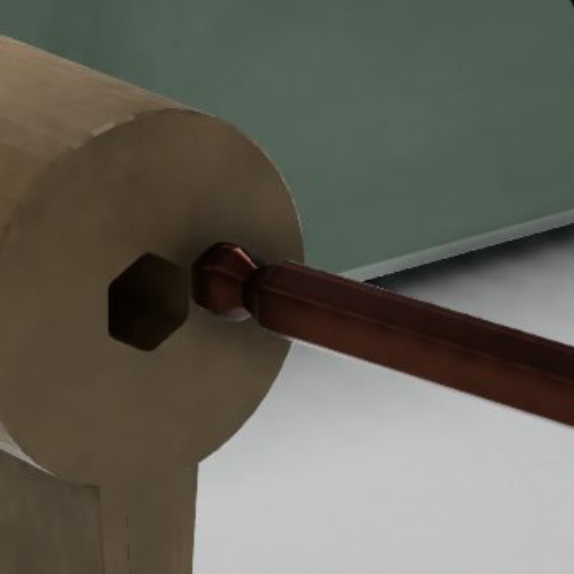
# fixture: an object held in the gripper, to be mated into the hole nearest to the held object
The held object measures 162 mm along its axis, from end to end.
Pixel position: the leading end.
[204, 273]
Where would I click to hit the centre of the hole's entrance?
[148, 302]
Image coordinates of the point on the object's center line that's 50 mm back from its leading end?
[538, 378]
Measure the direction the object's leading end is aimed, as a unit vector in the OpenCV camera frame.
[-0.67, -0.21, 0.71]
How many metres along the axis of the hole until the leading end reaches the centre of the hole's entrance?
0.0025 m
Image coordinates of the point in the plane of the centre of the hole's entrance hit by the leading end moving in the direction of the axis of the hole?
[190, 267]
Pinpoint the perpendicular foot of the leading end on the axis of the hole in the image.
[161, 308]
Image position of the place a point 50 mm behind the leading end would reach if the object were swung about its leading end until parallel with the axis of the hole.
[490, 396]
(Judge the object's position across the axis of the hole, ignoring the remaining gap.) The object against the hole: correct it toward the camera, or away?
toward the camera
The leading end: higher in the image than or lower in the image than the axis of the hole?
higher
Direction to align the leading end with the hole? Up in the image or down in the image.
down
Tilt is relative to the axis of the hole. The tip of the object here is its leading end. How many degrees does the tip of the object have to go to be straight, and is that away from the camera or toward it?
6°, away from the camera
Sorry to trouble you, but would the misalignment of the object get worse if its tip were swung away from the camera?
No
